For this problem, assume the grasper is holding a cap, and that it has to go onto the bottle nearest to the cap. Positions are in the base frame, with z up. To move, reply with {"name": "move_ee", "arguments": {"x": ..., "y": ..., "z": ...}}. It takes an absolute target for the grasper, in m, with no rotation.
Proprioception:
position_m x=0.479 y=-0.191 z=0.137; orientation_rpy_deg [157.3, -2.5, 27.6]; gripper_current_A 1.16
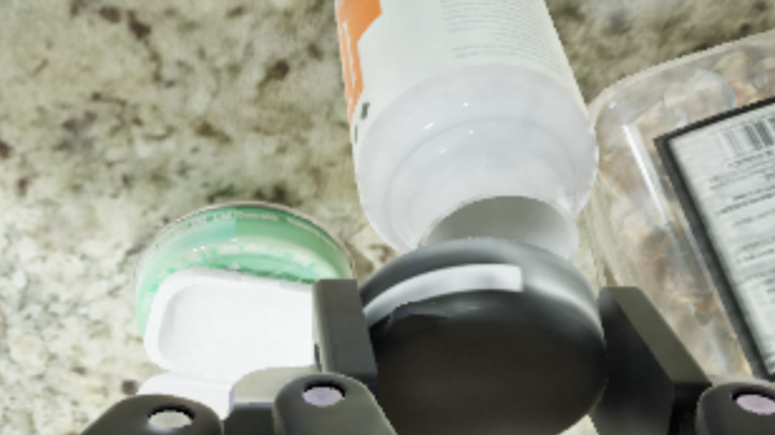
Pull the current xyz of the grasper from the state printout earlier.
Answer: x=0.479 y=-0.191 z=0.137

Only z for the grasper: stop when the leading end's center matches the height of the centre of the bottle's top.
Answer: {"name": "move_ee", "arguments": {"x": 0.479, "y": -0.191, "z": 0.106}}

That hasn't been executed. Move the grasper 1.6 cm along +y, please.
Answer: {"name": "move_ee", "arguments": {"x": 0.479, "y": -0.175, "z": 0.137}}
